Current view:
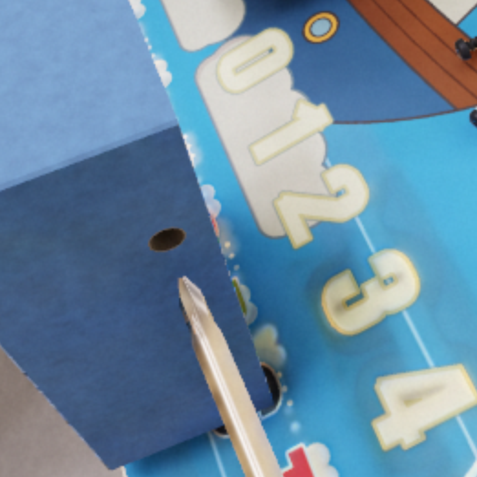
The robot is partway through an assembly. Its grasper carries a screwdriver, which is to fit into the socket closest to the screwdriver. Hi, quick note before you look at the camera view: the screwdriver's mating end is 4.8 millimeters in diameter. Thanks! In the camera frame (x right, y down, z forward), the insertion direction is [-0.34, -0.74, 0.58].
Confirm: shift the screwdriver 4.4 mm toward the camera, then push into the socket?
No. Tilt the screwdriver's tail end 3 deg left and 5 deg toward the camera, pivoting on its leading end. Then make that move, and slide it straight in.
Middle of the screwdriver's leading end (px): (181, 278)
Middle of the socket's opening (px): (167, 239)
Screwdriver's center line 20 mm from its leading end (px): (230, 396)
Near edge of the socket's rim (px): (163, 230)
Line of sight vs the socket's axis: 56 deg
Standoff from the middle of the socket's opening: 4.7 mm
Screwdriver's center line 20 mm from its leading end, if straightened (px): (223, 394)
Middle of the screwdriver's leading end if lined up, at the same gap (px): (176, 264)
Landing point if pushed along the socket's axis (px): (172, 254)
